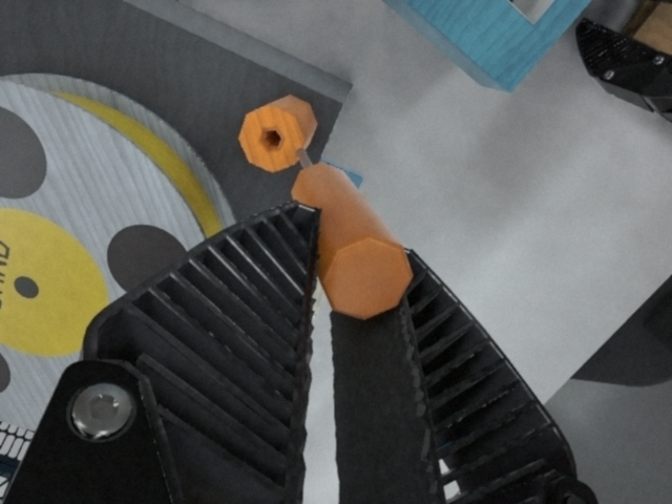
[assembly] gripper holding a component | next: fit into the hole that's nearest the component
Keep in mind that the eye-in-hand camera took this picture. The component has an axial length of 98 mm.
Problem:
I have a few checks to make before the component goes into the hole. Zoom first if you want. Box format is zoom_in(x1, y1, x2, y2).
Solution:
zoom_in(240, 90, 360, 210)
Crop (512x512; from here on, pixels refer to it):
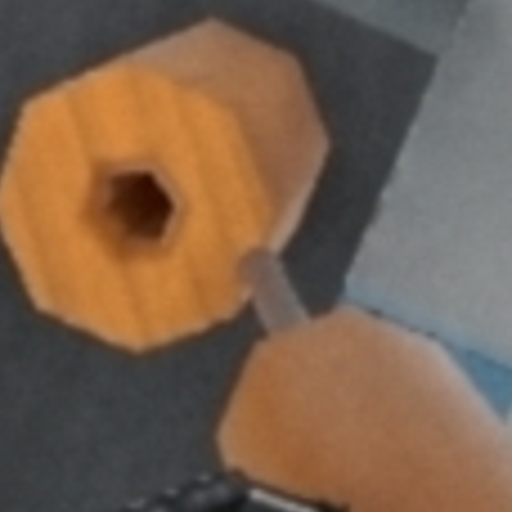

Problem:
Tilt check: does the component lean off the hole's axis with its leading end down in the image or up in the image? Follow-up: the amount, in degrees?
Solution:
1° up

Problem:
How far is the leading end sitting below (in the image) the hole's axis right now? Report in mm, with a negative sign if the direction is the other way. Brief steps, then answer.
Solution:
Leading end at (256, 265), hole at (132, 210)
Gap along the axis ≈ 2.8 mm
Pushed straight in, it lands at (261, 258)
Its miss has a component of 46.8 px down in the image
Scale that way ≈ 12.23 px/mm
Offset = 46.8 / 12.23 = 3.8 mm
=> 3.8

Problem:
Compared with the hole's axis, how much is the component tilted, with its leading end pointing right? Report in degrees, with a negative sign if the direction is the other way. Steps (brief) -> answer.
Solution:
Leading end at (256, 265)
50 mm back along its center line: (347, 438)
If it were straight, that would be at (140, 428)
The difference has a component of 203.4 px right
At about 17.06 px/mm, that's 203.4 / 17.06 = 11.9 mm
Its tail end leans asin(11.9 / 50) = 14° that way, so its leading end points left
=> -14

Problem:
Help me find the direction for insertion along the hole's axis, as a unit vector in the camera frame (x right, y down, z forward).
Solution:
[0.06, -0.39, 0.92]

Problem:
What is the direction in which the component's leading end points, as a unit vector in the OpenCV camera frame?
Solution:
[-0.18, -0.40, 0.90]
